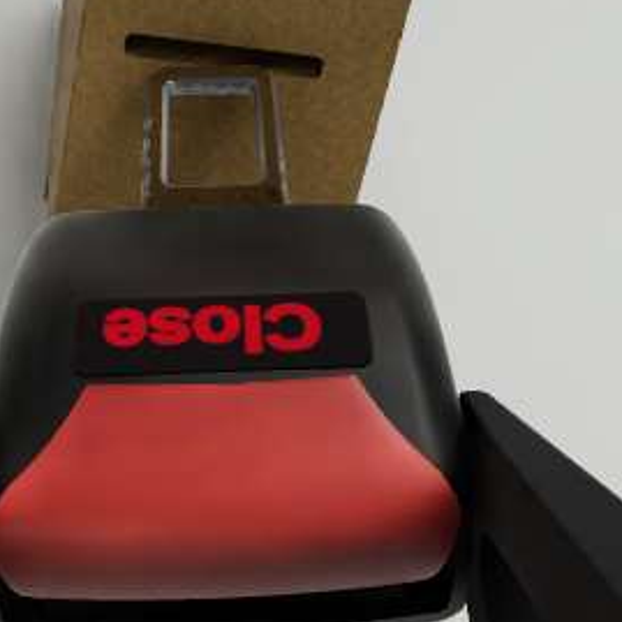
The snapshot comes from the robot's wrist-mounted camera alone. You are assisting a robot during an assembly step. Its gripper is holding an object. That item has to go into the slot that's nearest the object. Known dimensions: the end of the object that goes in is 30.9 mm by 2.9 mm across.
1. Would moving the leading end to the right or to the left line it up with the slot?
right

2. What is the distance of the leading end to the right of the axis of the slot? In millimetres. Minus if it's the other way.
-2.7

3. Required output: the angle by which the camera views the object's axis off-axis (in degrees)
36 deg

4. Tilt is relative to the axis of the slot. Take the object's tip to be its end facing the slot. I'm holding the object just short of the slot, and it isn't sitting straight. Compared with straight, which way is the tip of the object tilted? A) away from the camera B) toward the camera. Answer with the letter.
B

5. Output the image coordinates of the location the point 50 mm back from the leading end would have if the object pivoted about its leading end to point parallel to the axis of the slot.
(246, 257)

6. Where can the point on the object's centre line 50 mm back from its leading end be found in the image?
(218, 310)

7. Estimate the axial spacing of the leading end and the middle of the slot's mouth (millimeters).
2.6 mm

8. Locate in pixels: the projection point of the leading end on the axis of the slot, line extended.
(226, 63)

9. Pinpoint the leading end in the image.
(210, 70)

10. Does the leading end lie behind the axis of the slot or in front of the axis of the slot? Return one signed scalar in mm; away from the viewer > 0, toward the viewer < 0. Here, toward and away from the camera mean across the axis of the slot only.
0.6

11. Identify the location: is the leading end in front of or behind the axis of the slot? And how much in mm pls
behind, 0.6 mm

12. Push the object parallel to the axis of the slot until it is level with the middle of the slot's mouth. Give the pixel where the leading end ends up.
(208, 63)

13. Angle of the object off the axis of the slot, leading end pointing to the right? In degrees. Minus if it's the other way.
5

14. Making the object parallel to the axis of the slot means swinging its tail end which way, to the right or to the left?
right

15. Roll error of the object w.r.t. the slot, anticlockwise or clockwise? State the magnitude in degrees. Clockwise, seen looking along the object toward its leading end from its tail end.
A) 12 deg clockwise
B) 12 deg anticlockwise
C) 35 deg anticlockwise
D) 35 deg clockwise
B

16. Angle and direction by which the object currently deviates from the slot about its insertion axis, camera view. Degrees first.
12° counterclockwise

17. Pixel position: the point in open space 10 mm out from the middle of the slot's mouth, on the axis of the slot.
(231, 85)

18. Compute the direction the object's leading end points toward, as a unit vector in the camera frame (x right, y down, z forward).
[-0.05, -0.60, 0.80]
